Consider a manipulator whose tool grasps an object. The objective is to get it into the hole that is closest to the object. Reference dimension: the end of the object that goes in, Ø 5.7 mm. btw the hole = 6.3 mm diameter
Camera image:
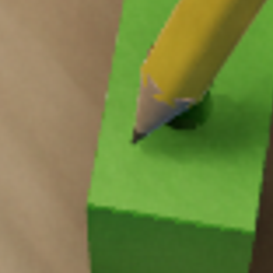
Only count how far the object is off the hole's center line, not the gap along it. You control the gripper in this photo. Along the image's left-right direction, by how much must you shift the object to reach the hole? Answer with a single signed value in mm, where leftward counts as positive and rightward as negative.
-5.4 mm
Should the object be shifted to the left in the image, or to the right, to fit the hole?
It should be shifted to the right.
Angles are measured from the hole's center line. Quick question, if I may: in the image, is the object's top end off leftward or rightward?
It is off 15.5° rightward.
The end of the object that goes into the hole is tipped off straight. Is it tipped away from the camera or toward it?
toward
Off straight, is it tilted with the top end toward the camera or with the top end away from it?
Top away
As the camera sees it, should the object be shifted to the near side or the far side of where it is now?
the far side
